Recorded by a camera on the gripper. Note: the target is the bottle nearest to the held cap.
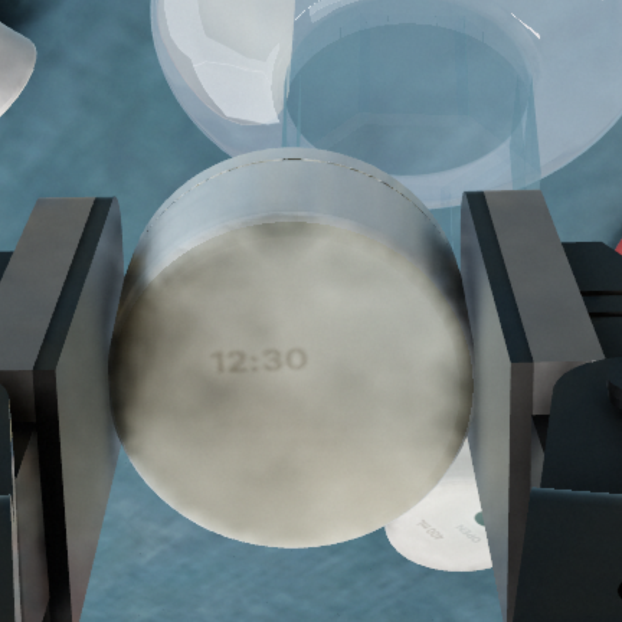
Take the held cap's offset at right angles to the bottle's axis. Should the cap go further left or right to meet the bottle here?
right
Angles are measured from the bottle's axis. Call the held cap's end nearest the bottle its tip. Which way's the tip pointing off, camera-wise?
Away from the camera.
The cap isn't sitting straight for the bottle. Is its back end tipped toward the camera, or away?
Toward
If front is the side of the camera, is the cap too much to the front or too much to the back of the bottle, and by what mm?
Too much to the back, 4 mm.
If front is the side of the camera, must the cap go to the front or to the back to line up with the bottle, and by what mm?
To the front, 4 mm.
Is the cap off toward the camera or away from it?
away
